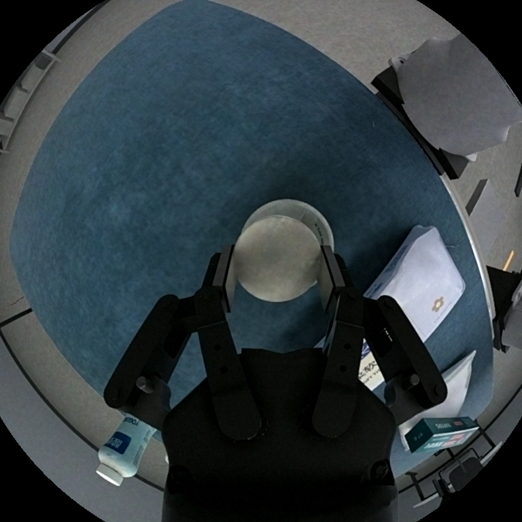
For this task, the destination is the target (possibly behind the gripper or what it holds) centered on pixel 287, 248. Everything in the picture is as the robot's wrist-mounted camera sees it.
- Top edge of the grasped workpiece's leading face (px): (276, 214)
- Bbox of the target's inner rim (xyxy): [243, 203, 330, 290]
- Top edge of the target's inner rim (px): (287, 202)
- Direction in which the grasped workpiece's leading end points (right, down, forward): [0.03, -0.29, 0.96]
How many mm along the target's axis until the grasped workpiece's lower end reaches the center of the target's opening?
Hard to tell from nearly end-on: roughly 2 to 19 mm. A look from the side would settle it.
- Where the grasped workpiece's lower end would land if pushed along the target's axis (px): (275, 250)
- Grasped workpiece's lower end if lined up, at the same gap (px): (289, 250)
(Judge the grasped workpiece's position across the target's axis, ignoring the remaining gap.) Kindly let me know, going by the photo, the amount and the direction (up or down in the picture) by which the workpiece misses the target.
Down, 2 mm
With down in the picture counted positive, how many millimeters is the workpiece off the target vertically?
2 mm
